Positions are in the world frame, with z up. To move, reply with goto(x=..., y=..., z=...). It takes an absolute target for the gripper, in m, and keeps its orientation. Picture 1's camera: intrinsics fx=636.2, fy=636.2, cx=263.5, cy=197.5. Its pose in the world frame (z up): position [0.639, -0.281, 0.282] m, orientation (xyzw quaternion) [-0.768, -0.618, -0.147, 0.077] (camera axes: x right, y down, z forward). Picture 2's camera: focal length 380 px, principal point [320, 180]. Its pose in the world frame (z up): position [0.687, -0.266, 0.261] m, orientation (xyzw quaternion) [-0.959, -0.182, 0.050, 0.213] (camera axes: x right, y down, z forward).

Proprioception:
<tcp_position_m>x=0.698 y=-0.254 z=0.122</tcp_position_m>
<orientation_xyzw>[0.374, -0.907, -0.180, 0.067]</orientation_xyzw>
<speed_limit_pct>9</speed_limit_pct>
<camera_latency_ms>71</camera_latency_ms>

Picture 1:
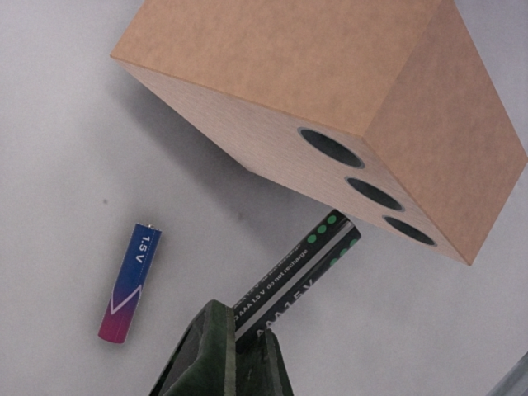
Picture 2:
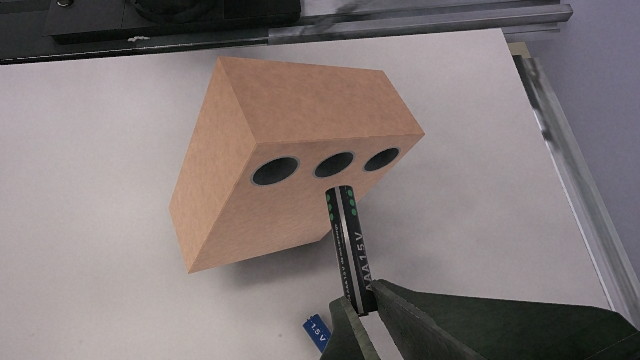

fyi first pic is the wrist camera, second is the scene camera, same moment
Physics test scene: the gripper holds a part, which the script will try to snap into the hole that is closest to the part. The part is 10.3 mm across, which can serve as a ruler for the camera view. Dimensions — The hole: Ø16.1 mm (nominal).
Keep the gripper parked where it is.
goto(x=0.698, y=-0.254, z=0.122)
